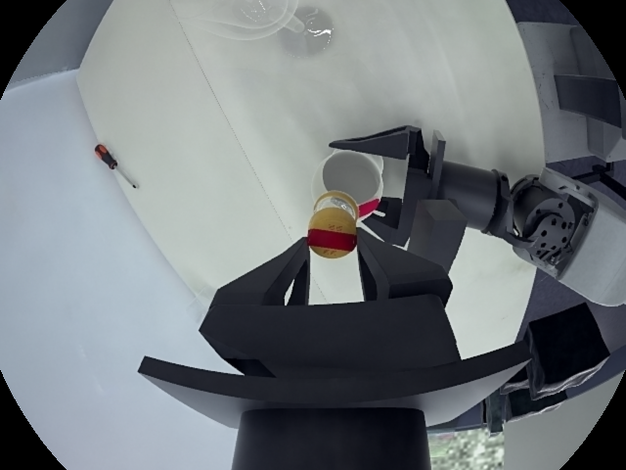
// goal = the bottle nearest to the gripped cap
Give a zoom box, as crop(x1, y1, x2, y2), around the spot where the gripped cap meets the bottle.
crop(290, 180, 390, 280)
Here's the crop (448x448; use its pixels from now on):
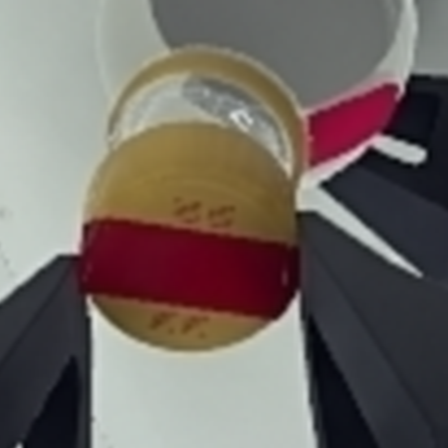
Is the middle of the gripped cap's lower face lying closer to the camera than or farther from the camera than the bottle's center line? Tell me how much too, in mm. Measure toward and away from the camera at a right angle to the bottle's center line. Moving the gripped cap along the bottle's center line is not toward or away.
1.1 mm closer
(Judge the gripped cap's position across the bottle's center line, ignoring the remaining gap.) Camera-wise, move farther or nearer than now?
Farther
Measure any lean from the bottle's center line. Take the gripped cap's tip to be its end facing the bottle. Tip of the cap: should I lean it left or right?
Right.
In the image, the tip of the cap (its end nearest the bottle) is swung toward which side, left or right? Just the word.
left
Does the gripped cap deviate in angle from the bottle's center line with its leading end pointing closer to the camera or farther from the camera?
farther
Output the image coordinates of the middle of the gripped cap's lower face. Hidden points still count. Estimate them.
(190, 216)
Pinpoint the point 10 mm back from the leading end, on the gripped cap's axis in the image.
(191, 257)
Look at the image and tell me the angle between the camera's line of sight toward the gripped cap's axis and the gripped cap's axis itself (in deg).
33
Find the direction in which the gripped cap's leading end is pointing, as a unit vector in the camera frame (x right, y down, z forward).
[0.06, -0.56, 0.82]
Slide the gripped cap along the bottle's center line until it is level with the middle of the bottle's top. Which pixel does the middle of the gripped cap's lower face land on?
(198, 195)
